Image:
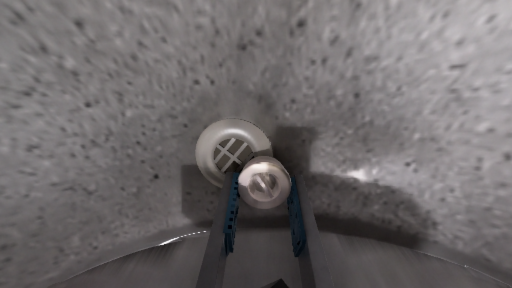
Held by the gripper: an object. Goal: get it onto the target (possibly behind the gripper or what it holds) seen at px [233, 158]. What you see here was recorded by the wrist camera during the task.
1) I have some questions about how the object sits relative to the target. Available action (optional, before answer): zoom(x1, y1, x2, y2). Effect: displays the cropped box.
zoom(140, 48, 380, 288)
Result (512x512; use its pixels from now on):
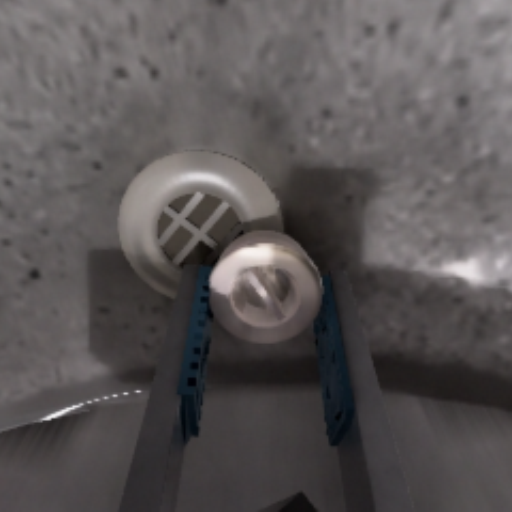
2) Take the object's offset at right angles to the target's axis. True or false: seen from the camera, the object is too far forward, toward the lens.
False
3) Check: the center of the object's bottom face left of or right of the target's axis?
Right
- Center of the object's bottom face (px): (264, 271)
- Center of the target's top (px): (199, 235)
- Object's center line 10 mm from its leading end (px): (264, 286)
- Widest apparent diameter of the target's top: 158 px
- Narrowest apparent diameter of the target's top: 142 px
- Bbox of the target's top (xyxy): [121, 158, 277, 302]
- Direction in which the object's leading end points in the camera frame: [0.03, -0.30, 0.95]
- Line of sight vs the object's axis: 28°
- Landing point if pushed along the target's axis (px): (264, 269)
